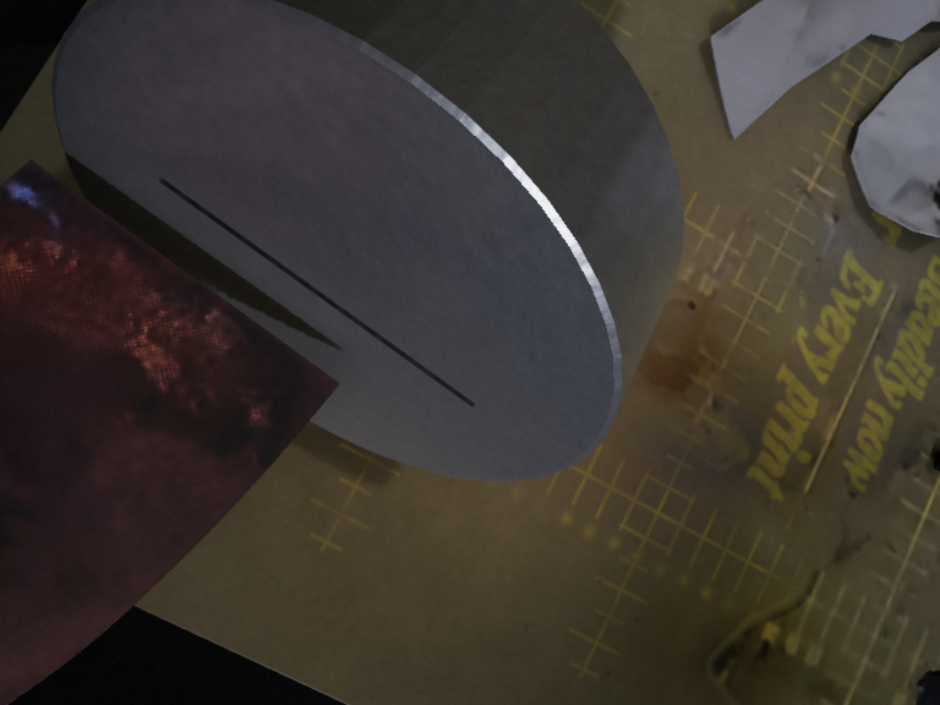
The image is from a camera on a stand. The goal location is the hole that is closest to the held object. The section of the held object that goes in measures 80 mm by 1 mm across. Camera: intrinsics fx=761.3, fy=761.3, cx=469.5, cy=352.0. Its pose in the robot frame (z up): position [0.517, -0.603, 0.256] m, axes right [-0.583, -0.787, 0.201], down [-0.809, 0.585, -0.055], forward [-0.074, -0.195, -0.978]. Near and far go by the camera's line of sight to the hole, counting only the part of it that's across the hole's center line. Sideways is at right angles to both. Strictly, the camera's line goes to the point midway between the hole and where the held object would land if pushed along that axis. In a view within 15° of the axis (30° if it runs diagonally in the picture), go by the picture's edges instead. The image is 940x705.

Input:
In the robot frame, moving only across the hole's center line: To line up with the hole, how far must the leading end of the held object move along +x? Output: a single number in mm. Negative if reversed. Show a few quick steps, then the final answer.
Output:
Move right ≈ 23.5 mm, along [-0.96, -0.25, -0.14]
Move to the far side ≈ -17.3 mm, along [0.03, 0.41, -0.91]
x: 23.5 × -0.96 + -17.3 × 0.03 = -23.1 mm
Answer: -23.1
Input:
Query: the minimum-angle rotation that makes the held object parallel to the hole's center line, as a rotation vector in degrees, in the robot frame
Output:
[1, 0, 1]
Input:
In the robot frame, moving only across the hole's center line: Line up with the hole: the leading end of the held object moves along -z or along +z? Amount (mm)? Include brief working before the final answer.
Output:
Move right ≈ 23.5 mm, along [-0.96, -0.25, -0.14]
Move to the far side ≈ -17.3 mm, along [0.03, 0.41, -0.91]
z: 23.5 × -0.14 + -17.3 × -0.91 = 12.5 mm
Answer: 12.5 mm +z
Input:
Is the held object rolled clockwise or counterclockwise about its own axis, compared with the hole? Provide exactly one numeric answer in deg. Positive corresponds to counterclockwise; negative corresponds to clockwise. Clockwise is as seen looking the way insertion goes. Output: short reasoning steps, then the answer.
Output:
Across its leading end, its midline runs from [31, 160] to [340, 383]
Matched to the hole, that would run from [31, 159] to [340, 383]
So it's rolled about 0°
Answer: 0
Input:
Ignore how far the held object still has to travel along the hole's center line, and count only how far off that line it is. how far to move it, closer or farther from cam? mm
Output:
closer, 17.3 mm
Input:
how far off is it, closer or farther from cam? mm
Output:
farther, 17.3 mm
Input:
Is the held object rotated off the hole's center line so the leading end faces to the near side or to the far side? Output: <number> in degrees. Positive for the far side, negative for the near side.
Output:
-1
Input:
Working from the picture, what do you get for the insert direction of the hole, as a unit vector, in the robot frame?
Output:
[0.29, -0.87, -0.39]
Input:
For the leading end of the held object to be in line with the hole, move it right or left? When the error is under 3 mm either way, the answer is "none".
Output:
right
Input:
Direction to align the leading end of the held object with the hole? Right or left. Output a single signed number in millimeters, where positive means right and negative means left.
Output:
+23.5
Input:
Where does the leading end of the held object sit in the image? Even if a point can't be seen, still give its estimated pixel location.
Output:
[190, 275]
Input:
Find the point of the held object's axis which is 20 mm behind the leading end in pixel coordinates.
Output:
[127, 340]
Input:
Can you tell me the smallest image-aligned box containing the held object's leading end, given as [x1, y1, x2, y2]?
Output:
[31, 159, 340, 383]
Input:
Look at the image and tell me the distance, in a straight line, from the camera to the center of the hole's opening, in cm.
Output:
16.5 cm
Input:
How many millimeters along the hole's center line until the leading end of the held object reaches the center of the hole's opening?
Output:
7.3 mm
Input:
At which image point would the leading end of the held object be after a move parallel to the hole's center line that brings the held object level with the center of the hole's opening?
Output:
[211, 253]
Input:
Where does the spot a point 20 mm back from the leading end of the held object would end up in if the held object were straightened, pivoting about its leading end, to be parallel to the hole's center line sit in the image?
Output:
[128, 340]
